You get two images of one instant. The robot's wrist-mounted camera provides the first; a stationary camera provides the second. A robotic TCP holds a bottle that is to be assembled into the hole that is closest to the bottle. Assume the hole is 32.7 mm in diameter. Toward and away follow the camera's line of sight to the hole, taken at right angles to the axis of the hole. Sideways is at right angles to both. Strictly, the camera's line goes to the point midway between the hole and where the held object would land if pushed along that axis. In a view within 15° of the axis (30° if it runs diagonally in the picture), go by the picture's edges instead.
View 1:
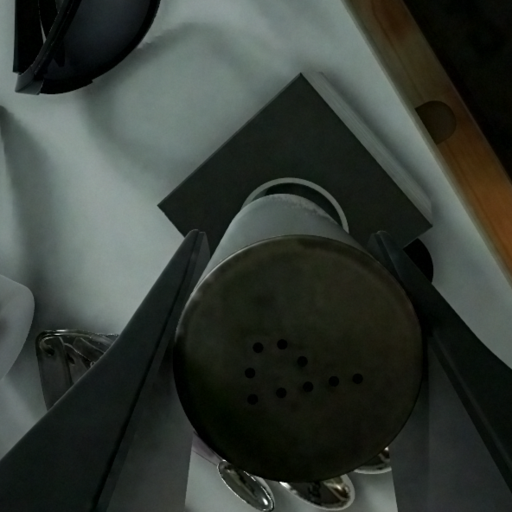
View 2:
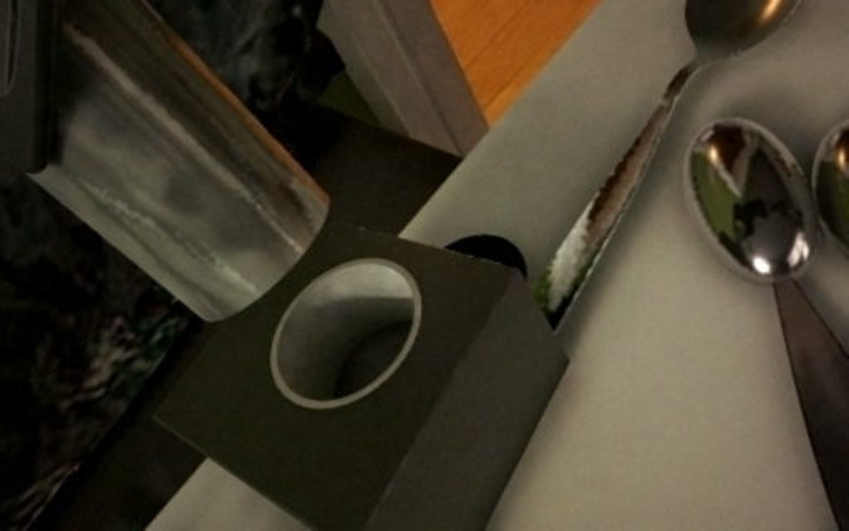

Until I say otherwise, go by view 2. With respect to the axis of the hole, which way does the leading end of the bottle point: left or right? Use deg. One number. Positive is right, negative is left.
2

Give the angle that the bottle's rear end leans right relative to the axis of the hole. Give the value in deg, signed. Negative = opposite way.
-2

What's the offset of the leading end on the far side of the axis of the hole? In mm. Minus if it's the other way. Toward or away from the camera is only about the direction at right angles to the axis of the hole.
3.7

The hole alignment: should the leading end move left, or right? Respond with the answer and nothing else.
Right

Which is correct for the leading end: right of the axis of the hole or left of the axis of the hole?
Left

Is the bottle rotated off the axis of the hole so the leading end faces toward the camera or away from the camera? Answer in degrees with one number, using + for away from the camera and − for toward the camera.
-17

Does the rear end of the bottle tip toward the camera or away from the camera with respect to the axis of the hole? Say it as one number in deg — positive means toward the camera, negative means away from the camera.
-17
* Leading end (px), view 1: (282, 253)
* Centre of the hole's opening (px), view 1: (291, 234)
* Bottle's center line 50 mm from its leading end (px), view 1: (289, 302)
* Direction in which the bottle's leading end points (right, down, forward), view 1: [-0.01, -0.04, 1.00]
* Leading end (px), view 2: (263, 252)
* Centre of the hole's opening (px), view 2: (343, 328)
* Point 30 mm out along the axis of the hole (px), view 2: (258, 242)
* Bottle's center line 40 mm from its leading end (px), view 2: (84, 84)
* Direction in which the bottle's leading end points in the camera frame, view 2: [0.59, 0.65, 0.48]
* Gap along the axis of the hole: 25.2 mm
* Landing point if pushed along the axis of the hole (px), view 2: (332, 321)
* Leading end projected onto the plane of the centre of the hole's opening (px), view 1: (301, 228)
